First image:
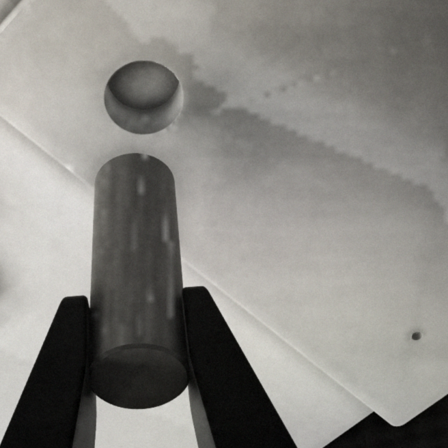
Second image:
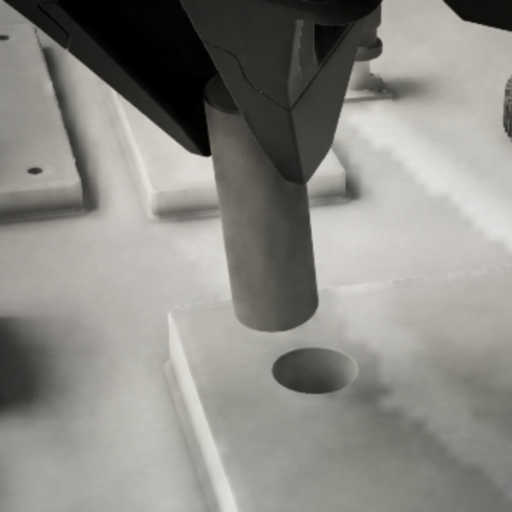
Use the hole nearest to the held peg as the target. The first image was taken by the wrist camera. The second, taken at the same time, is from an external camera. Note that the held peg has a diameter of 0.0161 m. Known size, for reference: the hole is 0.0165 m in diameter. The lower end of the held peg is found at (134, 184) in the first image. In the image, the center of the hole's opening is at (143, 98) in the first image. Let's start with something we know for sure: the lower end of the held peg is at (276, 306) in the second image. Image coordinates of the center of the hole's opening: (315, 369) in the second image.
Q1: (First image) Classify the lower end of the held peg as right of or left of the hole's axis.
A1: Left
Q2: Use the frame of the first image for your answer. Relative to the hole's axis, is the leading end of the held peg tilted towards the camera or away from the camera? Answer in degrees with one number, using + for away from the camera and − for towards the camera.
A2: -10
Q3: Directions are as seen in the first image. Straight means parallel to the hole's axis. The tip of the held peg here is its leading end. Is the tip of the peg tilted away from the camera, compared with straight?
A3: No
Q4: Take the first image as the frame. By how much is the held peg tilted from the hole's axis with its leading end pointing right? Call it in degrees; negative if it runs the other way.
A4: -1
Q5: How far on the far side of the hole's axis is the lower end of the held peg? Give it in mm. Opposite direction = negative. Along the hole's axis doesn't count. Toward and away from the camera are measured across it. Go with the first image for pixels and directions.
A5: 10.6
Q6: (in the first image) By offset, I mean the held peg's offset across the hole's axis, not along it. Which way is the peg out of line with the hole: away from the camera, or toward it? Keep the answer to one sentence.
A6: It is out of line away from the camera.
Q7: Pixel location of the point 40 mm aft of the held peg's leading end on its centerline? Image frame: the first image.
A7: (137, 335)
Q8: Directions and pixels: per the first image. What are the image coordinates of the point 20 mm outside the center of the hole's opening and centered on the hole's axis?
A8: (144, 137)
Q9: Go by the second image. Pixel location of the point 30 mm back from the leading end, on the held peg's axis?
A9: (260, 177)
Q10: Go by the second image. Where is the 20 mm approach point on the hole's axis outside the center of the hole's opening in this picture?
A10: (315, 282)
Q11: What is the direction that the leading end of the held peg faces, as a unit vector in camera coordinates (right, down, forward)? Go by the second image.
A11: [0.06, 0.79, 0.62]
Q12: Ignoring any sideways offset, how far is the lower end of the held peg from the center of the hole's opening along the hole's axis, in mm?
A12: 19.2 mm
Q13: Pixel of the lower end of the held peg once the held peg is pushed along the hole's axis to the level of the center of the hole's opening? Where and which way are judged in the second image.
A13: (276, 391)
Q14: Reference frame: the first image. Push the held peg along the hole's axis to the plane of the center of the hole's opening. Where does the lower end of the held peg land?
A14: (134, 143)
